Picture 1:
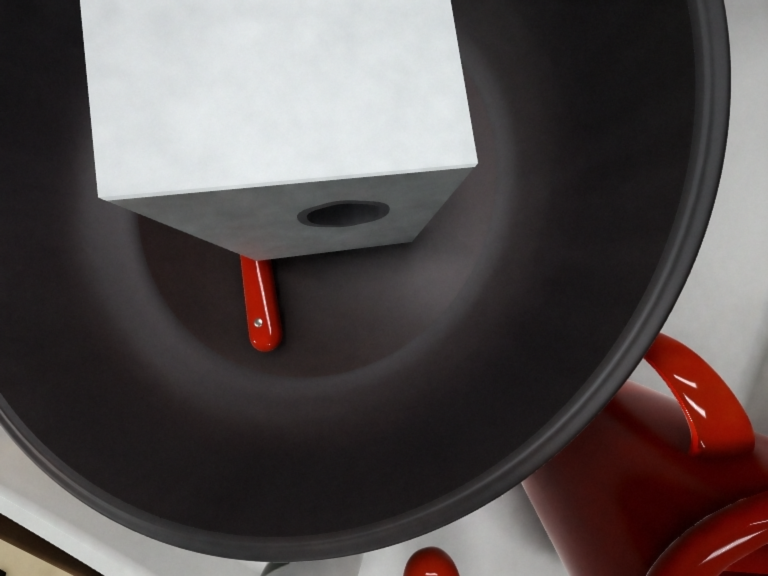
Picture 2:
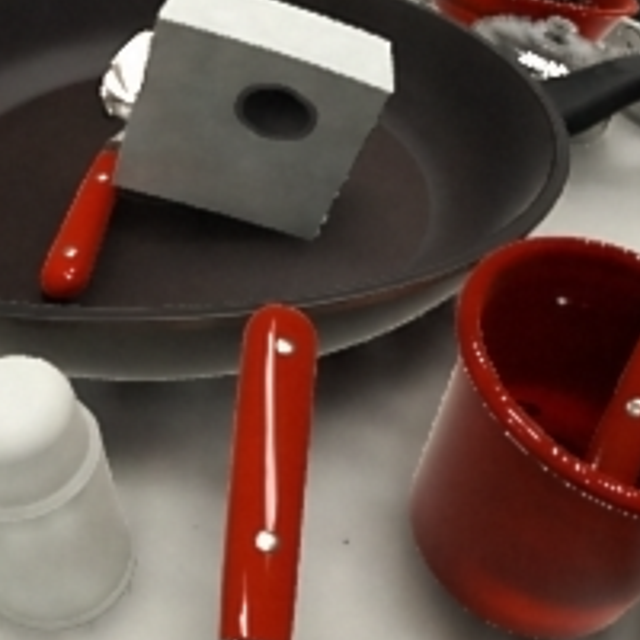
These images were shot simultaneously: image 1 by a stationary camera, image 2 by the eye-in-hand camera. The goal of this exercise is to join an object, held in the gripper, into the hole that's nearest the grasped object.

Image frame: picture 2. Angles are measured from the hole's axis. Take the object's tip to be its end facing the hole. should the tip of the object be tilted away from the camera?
yes

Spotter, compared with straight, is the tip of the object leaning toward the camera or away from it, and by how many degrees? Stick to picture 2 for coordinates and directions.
Toward the camera, 2°

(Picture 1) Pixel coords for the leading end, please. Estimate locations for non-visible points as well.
(427, 554)

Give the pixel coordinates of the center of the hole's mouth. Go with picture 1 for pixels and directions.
(344, 215)

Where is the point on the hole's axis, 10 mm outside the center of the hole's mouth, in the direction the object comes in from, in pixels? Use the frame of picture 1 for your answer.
(349, 245)

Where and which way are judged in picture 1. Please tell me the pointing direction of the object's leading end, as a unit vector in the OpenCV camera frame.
[-0.15, -0.99, 0.01]

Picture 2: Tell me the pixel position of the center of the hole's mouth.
(276, 112)

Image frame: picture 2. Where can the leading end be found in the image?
(283, 311)

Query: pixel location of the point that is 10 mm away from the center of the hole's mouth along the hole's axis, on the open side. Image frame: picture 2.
(273, 125)

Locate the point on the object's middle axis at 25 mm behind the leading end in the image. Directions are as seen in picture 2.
(276, 388)

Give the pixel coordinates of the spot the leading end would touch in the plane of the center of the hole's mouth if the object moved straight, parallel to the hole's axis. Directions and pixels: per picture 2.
(306, 116)

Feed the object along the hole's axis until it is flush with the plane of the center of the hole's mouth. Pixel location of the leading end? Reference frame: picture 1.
(376, 209)

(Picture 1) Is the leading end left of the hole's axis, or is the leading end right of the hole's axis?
Right
